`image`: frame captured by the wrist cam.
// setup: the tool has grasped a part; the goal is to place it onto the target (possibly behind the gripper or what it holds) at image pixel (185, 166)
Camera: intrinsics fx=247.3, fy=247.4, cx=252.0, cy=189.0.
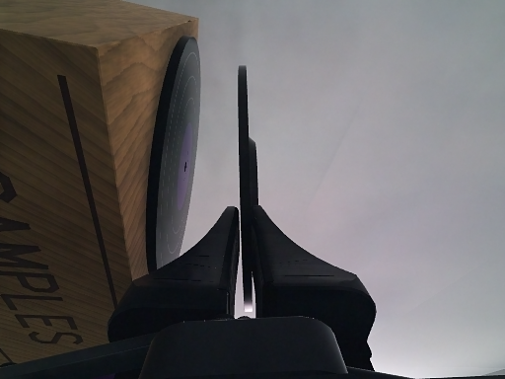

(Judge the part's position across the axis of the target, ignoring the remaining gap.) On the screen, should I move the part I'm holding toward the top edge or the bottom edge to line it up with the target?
top
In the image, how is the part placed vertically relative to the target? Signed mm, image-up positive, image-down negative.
-10 mm
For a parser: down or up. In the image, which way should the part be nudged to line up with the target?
up
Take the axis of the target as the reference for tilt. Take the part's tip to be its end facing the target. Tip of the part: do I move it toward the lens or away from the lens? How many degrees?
Toward the lens, 7.4°
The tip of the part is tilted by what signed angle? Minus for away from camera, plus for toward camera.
-7.4°
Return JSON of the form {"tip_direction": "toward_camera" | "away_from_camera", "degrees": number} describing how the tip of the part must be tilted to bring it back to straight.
{"tip_direction": "toward_camera", "degrees": 7.4}
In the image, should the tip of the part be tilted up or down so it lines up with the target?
up
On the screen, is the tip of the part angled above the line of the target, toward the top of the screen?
No
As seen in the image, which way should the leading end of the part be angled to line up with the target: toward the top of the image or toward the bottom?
top
